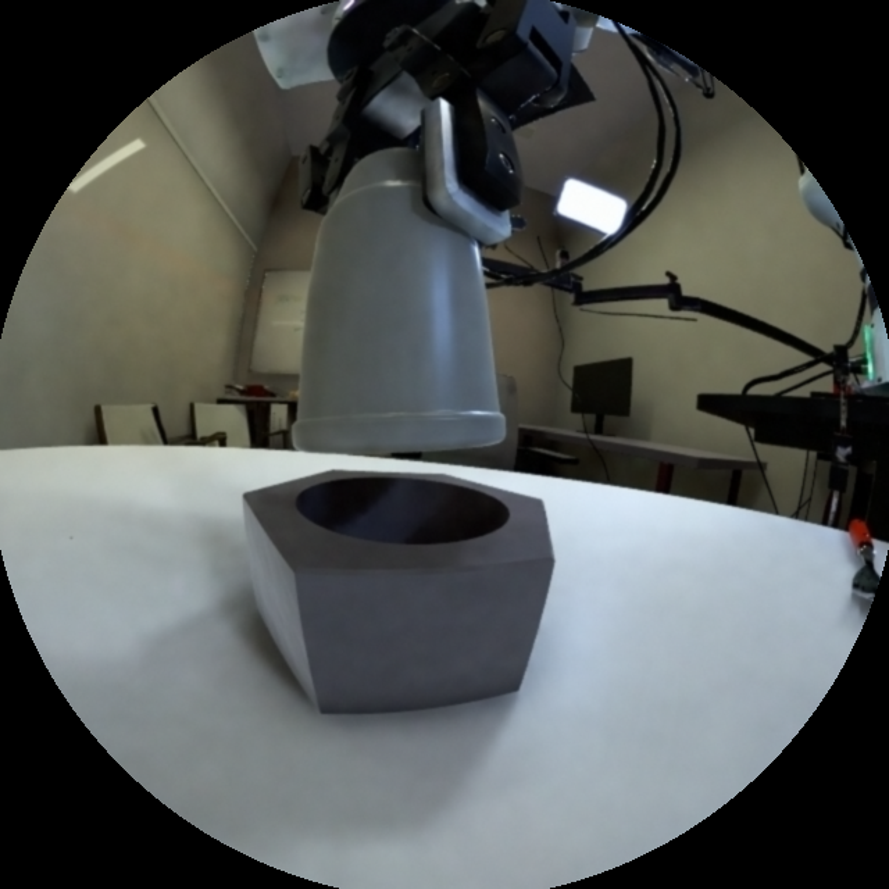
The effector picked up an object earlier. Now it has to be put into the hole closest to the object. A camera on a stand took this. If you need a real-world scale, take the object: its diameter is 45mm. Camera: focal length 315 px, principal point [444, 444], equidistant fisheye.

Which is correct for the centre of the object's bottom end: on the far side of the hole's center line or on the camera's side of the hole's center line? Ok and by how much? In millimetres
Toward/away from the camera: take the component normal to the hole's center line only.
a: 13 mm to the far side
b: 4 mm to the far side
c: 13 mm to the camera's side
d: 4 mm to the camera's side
d
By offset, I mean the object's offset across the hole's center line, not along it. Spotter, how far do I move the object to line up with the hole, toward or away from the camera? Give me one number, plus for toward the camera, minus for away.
-4 mm
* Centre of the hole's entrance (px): [402, 500]
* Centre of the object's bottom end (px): [399, 444]
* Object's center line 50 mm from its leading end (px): [397, 237]
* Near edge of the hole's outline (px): [402, 544]
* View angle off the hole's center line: 74°
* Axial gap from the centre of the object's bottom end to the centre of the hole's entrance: 14 mm
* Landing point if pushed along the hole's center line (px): [396, 505]
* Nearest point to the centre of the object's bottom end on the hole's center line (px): [406, 443]
